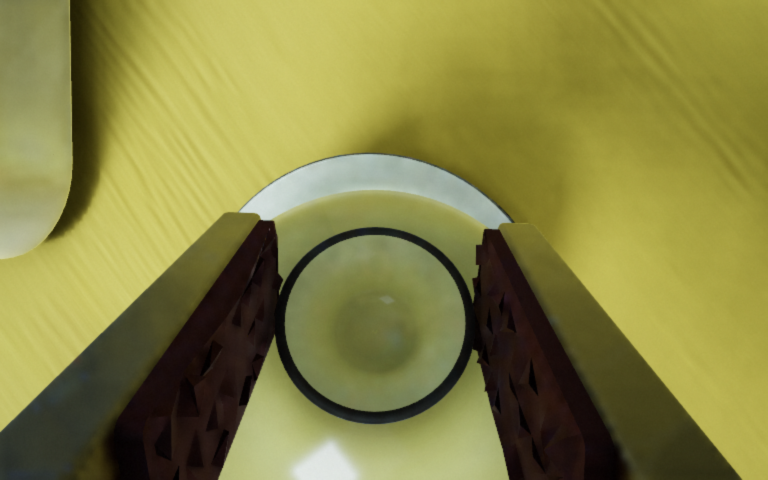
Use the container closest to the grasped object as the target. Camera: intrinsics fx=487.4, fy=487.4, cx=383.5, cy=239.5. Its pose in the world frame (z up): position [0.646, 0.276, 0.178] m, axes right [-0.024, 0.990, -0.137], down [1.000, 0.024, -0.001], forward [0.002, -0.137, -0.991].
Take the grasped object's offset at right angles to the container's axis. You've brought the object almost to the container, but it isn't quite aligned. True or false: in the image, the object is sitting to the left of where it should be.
False
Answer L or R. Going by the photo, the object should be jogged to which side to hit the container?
L
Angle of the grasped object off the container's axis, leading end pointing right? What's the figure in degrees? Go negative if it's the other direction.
-8
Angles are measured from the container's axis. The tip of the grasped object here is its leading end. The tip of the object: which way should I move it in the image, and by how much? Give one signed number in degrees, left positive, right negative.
-8°
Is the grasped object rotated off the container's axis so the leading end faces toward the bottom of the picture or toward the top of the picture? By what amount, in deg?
24 degrees down
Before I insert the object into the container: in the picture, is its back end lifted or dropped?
Lifted
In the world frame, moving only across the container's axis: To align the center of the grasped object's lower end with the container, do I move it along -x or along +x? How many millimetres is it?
0 mm
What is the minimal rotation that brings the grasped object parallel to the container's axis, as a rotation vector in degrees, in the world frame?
[8, 24, 0]
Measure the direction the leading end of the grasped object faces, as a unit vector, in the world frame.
[0.41, -0.14, -0.90]
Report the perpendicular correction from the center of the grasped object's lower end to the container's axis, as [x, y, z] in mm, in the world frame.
[0.5, -6.0, 0.0]
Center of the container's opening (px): [364, 336]
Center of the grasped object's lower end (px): [374, 358]
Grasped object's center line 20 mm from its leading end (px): [375, 335]
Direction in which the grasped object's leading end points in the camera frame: [-0.02, 0.41, 0.91]
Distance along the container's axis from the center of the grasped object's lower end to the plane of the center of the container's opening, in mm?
Unclear from nearly end-on: about 13 to 26 mm. A side view would settle it.
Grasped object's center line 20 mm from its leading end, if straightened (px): [354, 389]
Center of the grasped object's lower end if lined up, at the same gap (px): [344, 359]
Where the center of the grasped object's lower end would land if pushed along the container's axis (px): [389, 336]
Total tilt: 26 degrees
